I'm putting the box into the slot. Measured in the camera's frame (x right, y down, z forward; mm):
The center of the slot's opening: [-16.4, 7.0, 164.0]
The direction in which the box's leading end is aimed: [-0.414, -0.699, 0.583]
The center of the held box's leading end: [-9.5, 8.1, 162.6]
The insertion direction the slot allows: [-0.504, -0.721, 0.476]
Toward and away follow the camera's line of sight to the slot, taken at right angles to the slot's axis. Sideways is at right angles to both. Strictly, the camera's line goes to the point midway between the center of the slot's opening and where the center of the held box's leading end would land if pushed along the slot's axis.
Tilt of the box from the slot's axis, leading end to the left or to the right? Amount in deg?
4 degrees right
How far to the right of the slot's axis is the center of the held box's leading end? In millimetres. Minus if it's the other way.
5.1
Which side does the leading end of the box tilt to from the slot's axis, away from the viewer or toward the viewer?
Away
